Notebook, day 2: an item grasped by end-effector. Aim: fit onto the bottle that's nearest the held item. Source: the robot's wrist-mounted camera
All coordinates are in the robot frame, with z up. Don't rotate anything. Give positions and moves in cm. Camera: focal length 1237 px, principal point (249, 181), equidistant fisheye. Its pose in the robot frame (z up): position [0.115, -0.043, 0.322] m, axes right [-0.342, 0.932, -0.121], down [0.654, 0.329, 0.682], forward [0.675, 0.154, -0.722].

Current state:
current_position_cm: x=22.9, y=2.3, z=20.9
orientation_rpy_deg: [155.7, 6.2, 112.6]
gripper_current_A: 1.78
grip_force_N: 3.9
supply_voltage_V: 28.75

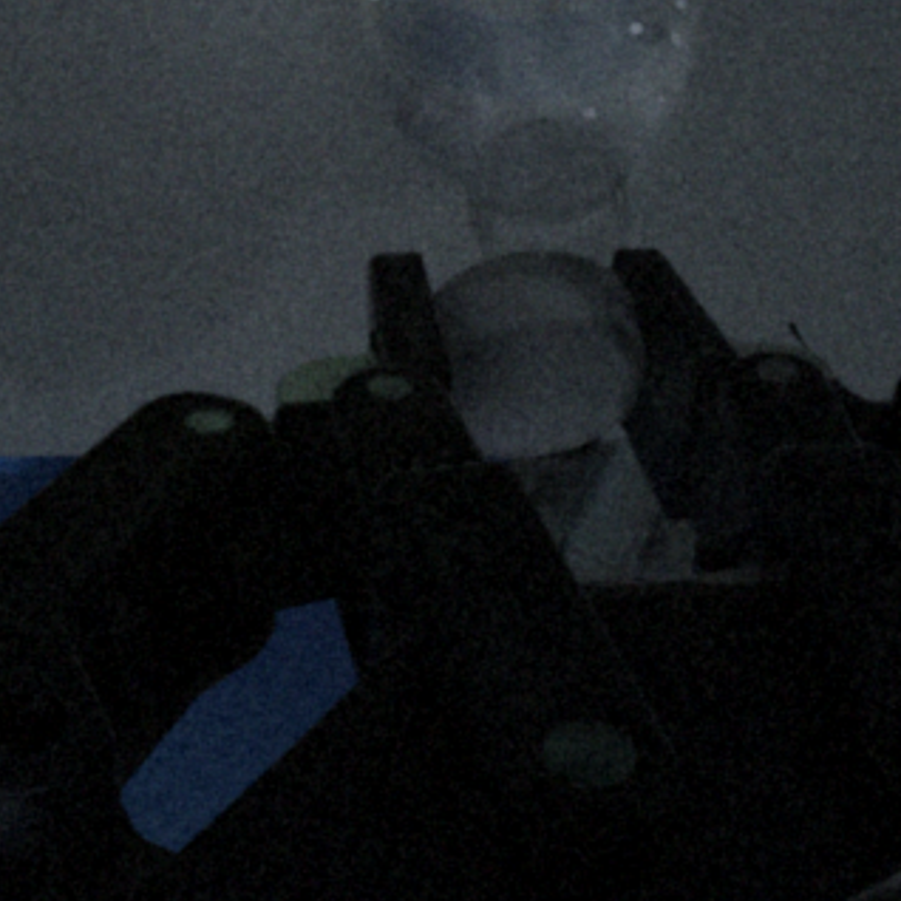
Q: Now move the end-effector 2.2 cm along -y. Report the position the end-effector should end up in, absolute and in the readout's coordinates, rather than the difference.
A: x=22.9, y=0.1, z=20.9

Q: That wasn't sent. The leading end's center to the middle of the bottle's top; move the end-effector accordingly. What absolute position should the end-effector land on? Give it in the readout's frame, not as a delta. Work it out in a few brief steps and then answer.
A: Now at x=22.9, y=2.3, z=20.9
Move by x=-0.1, y=0.5, z=-2.0
x: 22.9 - 0.1 = 22.8
y: 2.3 + 0.5 = 2.8
z: 20.9 - 2.0 = 18.9
So: x=22.8, y=2.8, z=18.9
